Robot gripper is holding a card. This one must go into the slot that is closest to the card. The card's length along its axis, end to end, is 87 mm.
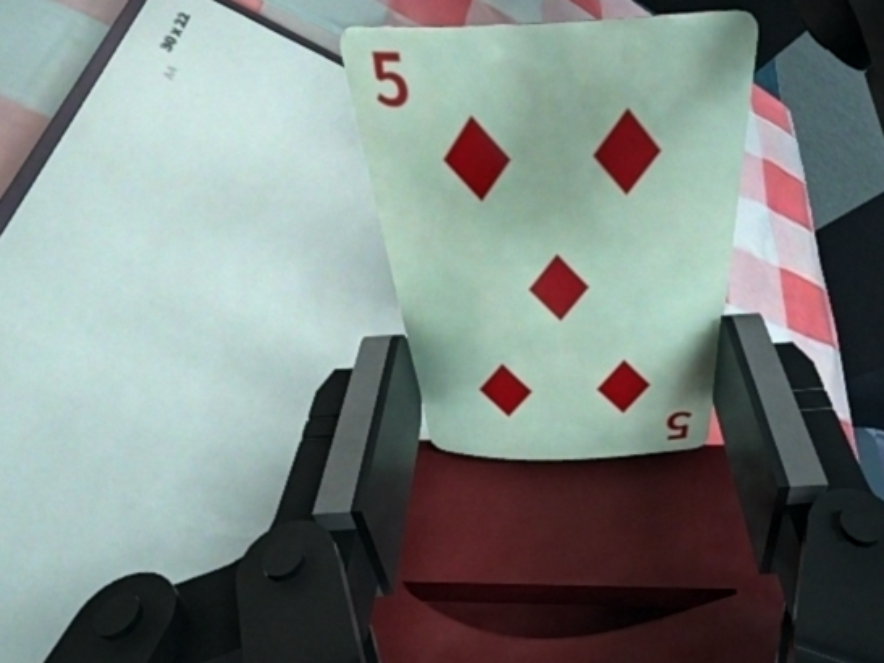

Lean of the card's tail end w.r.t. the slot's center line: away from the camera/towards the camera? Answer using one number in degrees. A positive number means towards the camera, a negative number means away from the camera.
-15
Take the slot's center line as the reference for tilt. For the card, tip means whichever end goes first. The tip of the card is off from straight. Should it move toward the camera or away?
away
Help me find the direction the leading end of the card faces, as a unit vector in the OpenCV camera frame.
[0.04, 0.81, 0.59]
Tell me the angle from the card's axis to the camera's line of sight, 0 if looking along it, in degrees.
39
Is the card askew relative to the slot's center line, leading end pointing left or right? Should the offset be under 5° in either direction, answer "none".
none
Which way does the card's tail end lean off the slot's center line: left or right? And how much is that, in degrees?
1° left
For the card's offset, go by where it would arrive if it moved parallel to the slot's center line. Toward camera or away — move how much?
28.7 mm toward the camera.
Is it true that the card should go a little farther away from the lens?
No
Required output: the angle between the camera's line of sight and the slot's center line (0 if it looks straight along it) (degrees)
13
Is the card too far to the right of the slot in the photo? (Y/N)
Y
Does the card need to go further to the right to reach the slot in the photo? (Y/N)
N
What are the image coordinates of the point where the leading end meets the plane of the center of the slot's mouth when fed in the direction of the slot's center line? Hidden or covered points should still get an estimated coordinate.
[568, 460]
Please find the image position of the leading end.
[568, 452]
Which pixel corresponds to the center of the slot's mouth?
[567, 611]
